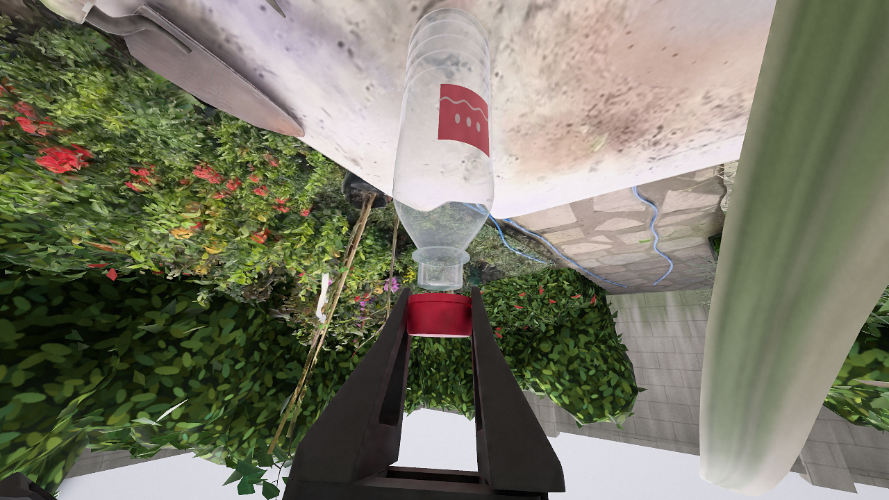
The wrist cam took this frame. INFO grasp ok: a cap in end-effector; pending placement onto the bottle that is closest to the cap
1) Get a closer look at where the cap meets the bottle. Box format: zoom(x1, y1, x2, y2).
zoom(390, 250, 490, 350)
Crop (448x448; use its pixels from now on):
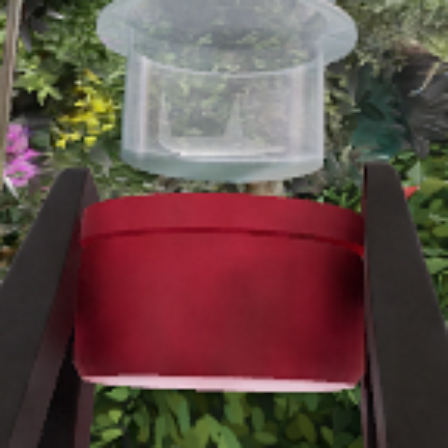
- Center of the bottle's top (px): (221, 160)
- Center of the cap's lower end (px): (223, 218)
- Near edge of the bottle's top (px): (222, 135)
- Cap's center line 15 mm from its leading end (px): (219, 357)
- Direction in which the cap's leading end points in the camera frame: [0.03, -0.94, 0.33]
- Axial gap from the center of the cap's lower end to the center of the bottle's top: 8.8 mm
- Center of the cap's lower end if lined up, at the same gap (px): (219, 232)
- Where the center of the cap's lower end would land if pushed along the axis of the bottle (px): (226, 142)
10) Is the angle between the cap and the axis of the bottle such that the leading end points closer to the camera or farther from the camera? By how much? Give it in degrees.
Closer, 1 degree
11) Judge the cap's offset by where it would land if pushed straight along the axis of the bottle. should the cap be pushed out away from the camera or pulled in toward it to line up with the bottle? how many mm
pushed out away from the camera, 9.4 mm
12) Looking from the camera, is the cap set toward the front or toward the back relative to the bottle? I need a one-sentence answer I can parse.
It is set toward the front.
